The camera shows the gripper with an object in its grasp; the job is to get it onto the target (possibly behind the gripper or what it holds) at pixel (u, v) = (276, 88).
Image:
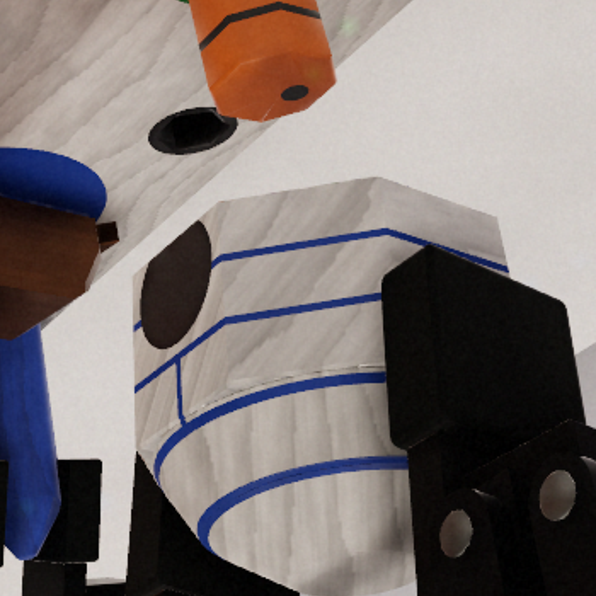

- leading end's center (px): [323, 280]
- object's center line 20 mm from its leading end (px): [345, 461]
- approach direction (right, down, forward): [-0.22, -0.81, 0.54]
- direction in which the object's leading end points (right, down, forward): [-0.10, -0.77, 0.63]
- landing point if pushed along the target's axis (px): [272, 79]

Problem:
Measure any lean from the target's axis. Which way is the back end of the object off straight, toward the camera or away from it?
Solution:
Toward the camera, by 7°.

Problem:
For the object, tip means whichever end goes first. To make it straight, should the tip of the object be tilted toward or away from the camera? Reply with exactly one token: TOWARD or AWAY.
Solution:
TOWARD

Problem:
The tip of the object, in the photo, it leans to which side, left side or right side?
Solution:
right

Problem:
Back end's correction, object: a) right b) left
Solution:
a

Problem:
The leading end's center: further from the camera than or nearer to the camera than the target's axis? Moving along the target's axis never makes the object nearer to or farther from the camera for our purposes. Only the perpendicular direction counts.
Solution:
nearer

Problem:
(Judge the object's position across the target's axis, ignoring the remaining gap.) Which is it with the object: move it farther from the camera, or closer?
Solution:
Move it farther from the camera, 2.2 mm.
